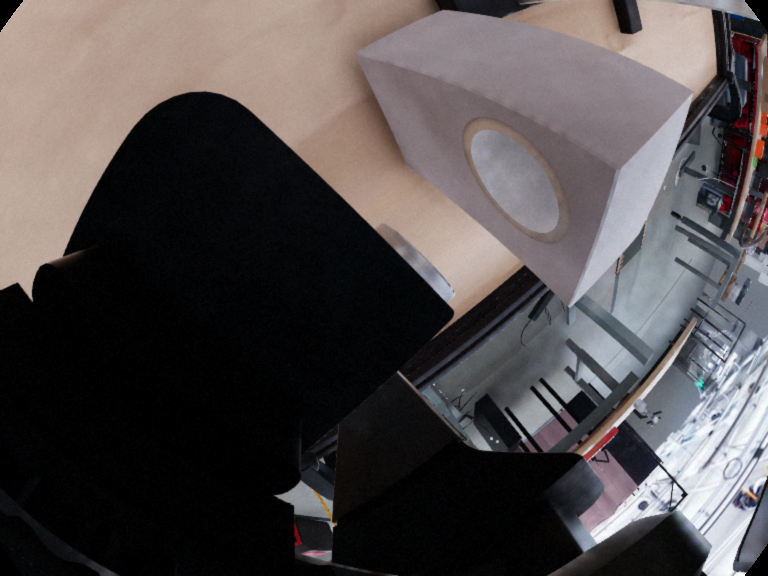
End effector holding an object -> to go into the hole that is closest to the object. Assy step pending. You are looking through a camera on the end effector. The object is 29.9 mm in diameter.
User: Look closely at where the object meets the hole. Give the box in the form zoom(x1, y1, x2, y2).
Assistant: zoom(310, 50, 580, 320)
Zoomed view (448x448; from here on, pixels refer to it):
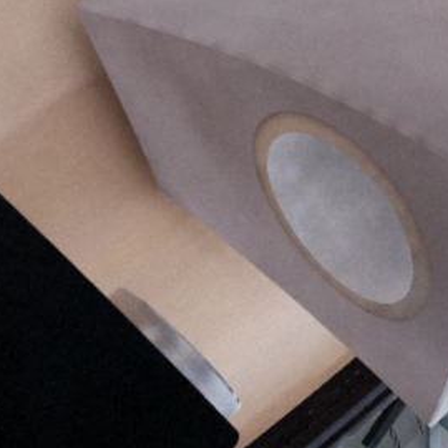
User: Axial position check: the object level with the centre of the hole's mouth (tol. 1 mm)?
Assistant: no
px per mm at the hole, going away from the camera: 2.9
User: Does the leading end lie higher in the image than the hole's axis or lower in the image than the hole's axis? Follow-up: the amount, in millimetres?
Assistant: lower, 1 mm
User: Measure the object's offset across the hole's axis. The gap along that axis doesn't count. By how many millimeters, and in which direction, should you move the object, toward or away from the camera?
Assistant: 16 mm toward the camera
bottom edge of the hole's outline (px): [394, 302]
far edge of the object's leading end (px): [173, 351]
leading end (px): [179, 346]
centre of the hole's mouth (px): [335, 221]
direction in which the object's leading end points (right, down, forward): [0.70, -0.71, -0.03]
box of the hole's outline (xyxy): [267, 132, 412, 303]
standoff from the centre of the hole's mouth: 30 mm
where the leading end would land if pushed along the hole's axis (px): [306, 247]
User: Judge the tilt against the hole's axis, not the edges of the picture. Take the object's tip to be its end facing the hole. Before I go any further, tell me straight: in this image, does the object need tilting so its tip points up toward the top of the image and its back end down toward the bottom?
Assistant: No
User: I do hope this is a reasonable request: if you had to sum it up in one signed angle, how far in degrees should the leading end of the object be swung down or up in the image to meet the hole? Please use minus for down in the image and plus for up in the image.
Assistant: -7.5°
